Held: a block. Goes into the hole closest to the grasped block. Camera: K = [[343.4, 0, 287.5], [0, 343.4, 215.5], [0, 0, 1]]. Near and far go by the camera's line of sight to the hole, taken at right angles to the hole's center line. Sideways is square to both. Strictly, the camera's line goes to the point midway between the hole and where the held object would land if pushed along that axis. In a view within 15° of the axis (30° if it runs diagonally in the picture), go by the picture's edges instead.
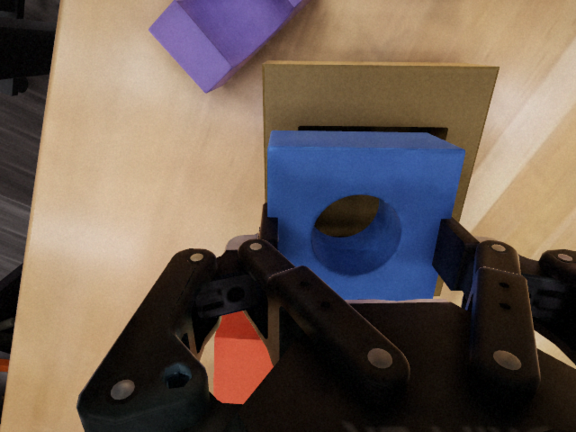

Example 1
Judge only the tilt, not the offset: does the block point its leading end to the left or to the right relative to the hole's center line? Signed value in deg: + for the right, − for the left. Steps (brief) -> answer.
Leading end at (343, 205)
30 mm back along its center line: (354, 230)
If it were straight, that would be at (352, 233)
The difference has a component of 3.6 px to the right
At about 2.31 px/mm, that's 3.6 / 2.31 = 1.6 mm
Its rear end leans asin(1.6 / 30) = 3° that way, so its leading end points to the left
Answer: -3

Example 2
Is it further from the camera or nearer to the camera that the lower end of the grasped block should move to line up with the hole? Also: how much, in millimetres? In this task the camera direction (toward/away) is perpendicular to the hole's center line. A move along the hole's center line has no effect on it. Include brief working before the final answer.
Leading end at (343, 205), hole at (364, 195)
Gap along the axis ≈ 14.1 mm
Pushed straight in, it lands at (340, 194)
Its miss has a component of 10.3 px nearer to the camera
Scale that way ≈ 1.64 px/mm
Offset = 10.3 / 1.64 = 6.3 mm
Answer: 6.3 mm further
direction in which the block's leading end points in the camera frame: [-0.02, -0.40, 0.92]
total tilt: 4°
